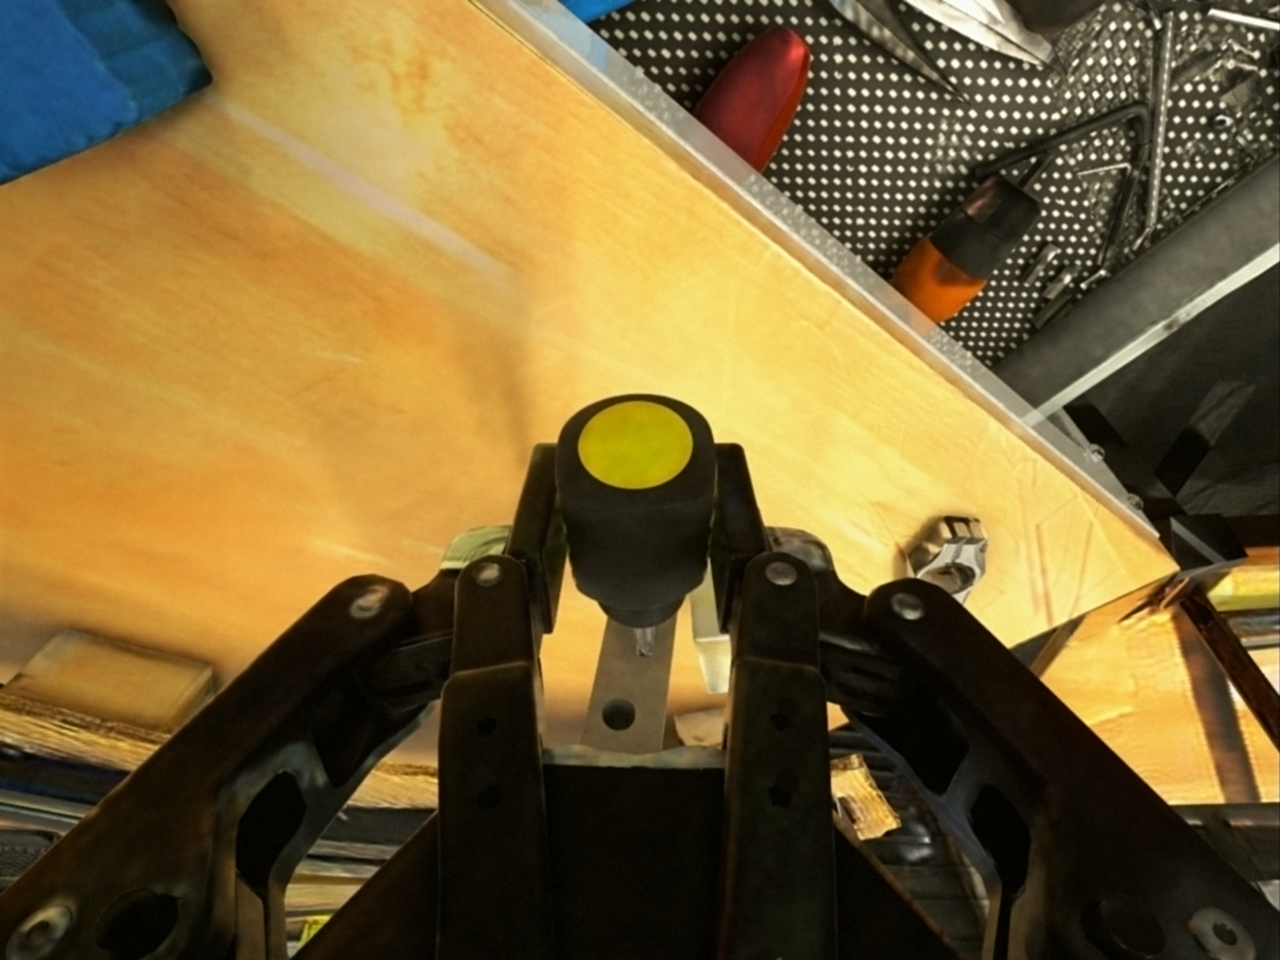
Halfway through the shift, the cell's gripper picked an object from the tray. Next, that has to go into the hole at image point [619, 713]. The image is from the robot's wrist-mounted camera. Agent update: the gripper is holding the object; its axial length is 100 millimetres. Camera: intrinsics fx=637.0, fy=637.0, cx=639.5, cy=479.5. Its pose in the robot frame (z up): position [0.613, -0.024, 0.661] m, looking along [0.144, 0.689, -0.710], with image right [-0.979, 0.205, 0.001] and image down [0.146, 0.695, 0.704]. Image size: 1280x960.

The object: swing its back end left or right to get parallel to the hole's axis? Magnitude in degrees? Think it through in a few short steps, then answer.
Leading end at (645, 655)
50 mm back along its center line: (641, 572)
If it were straight, that would be at (658, 553)
The difference has a component of 15.2 px left
At about 4.0 px/mm, that's 15.2 / 4.0 = 3.8 mm
Its back end leans asin(3.8 / 50) = 4° that way, so its leading end points right
=> 4 deg right
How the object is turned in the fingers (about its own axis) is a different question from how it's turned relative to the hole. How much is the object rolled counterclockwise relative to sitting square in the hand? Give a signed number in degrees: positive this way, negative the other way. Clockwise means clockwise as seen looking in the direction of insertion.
-8
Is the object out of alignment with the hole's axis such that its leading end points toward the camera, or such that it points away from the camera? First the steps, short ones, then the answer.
Leading end at (645, 655)
50 mm back along its center line: (641, 572)
If it were straight, that would be at (658, 553)
The difference has a component of 19.5 px toward the camera
At about 3.18 px/mm, that's 19.5 / 3.18 = 6.1 mm
Its back end leans asin(6.1 / 50) = 7° that way, so its leading end points away from the camera
=> away
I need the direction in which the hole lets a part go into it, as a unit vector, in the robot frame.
[0.26, 0.96, 0.00]
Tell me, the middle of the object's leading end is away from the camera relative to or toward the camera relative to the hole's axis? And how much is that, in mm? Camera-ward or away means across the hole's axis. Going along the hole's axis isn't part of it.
17.2 mm away
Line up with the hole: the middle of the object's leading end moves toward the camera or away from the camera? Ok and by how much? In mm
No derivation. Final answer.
17.2 mm toward
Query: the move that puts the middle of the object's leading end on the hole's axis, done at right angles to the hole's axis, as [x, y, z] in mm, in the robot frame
[7.4, -2.0, 16.6]
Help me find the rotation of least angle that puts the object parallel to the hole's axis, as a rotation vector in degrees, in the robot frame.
[6, -2, -5]
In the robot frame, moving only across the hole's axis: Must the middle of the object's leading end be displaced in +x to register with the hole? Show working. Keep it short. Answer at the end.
Move right ≈ -6.2 mm, along [-0.96, 0.26, 0.09]
Move away from the camera ≈ -17.2 mm, along [-0.09, 0.02, -1.00]
x: -6.2 × -0.96 + -17.2 × -0.09 = 7.5 mm
=> yes
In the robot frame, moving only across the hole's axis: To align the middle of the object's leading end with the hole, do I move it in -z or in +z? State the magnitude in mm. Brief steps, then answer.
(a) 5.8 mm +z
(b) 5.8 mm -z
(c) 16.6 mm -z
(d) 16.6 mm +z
Move right ≈ -6.2 mm, along [-0.96, 0.26, 0.09]
Move away from the camera ≈ -17.2 mm, along [-0.09, 0.02, -1.00]
z: -6.2 × 0.09 + -17.2 × -1.0 = 16.6 mm
=> d
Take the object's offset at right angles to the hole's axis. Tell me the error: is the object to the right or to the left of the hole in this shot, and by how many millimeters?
To the right, 6.2 millimeters
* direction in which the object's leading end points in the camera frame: [0.03, 0.62, 0.78]
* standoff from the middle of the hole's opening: 4.9 mm
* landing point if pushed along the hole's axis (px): (644, 663)
